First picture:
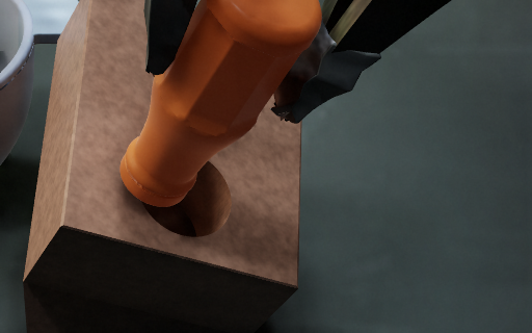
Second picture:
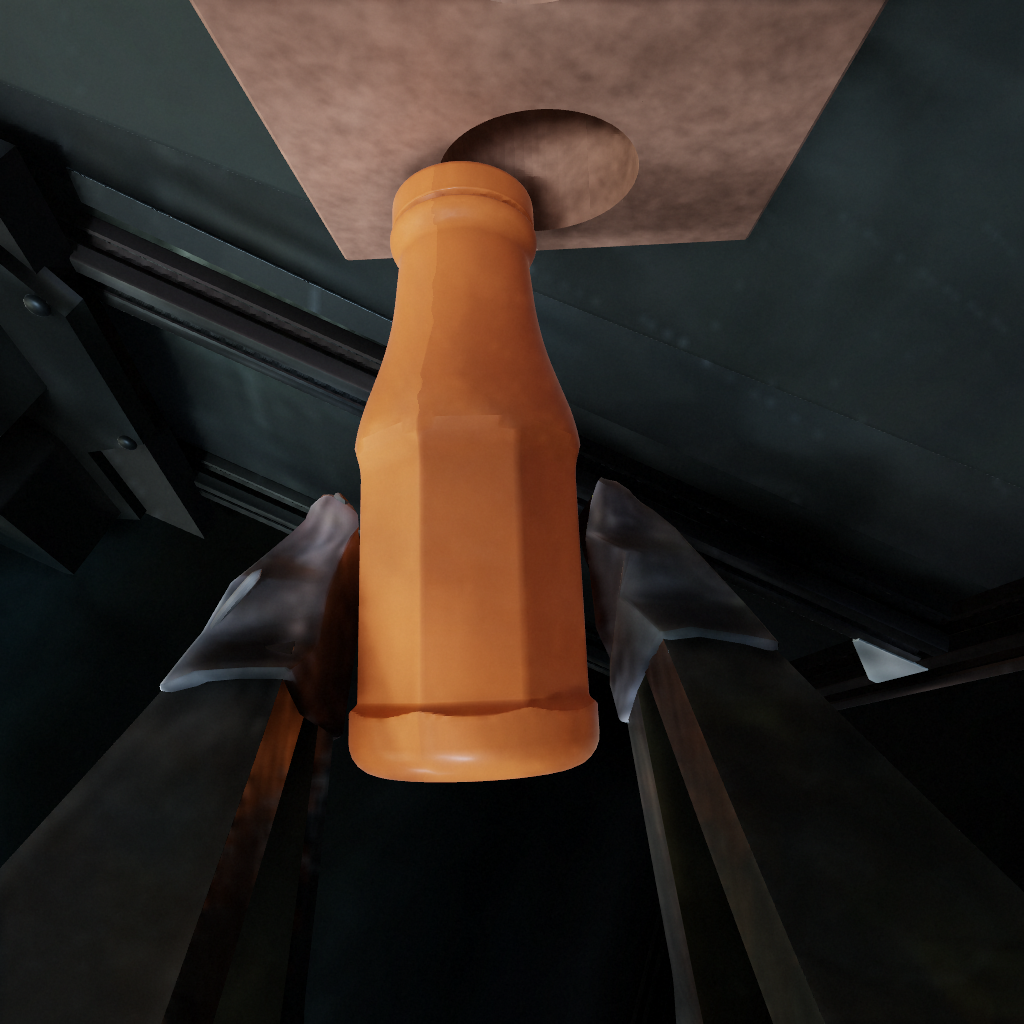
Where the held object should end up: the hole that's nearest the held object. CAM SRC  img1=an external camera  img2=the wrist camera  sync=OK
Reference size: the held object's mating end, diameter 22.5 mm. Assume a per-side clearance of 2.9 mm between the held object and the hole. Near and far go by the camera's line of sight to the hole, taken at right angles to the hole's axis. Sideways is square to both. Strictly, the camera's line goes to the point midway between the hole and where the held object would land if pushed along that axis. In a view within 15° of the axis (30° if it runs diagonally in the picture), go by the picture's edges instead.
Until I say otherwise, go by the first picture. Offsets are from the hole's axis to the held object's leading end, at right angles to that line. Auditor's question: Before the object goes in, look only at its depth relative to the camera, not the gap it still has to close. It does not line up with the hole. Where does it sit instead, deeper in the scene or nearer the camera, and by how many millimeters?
Nearer the camera, 5.7 mm

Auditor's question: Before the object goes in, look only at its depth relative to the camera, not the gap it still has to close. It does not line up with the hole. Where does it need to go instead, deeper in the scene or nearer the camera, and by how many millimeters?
Deeper in the scene, 5.7 mm

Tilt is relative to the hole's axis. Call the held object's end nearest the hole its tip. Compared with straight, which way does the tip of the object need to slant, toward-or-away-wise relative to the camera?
Away from the camera

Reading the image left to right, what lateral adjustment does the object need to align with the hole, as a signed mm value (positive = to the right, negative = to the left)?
+9.3 mm
